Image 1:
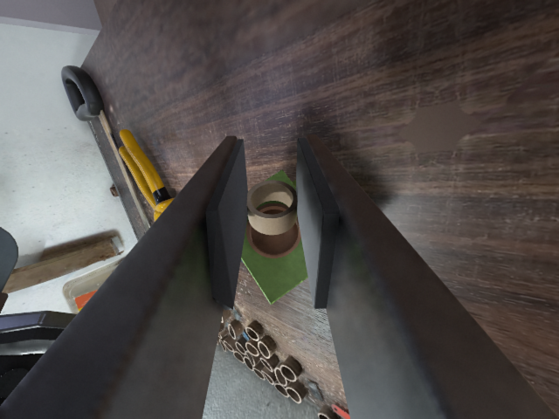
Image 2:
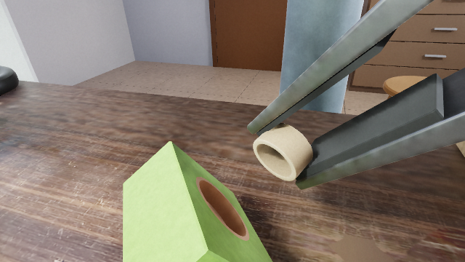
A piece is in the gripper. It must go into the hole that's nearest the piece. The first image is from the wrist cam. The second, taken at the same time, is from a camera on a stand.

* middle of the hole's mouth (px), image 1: [274, 229]
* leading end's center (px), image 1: [272, 215]
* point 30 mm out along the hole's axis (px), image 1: [271, 216]
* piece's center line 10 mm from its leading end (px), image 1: [272, 199]
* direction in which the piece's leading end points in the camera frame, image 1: [0.01, 0.64, 0.77]
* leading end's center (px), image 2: [273, 161]
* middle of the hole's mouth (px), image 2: [222, 206]
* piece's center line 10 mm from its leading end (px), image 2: [288, 144]
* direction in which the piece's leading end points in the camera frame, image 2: [-0.68, 0.61, -0.40]
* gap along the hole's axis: 25.4 mm
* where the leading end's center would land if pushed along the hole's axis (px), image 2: [223, 205]
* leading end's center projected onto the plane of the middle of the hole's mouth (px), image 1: [274, 226]

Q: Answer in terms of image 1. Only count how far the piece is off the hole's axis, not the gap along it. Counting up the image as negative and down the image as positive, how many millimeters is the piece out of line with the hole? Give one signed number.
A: -1.6 mm

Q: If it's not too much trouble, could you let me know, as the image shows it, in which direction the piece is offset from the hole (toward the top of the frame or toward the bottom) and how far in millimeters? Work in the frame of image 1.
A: Toward the top of the frame, 1.6 mm

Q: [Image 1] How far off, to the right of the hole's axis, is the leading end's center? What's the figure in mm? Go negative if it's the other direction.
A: 0.2

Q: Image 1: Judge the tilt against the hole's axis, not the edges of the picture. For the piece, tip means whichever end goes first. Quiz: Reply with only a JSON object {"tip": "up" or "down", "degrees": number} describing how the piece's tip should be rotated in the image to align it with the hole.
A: {"tip": "up", "degrees": 25}

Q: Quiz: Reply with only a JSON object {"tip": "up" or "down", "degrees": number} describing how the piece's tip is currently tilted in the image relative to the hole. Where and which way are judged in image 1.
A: {"tip": "down", "degrees": 25}
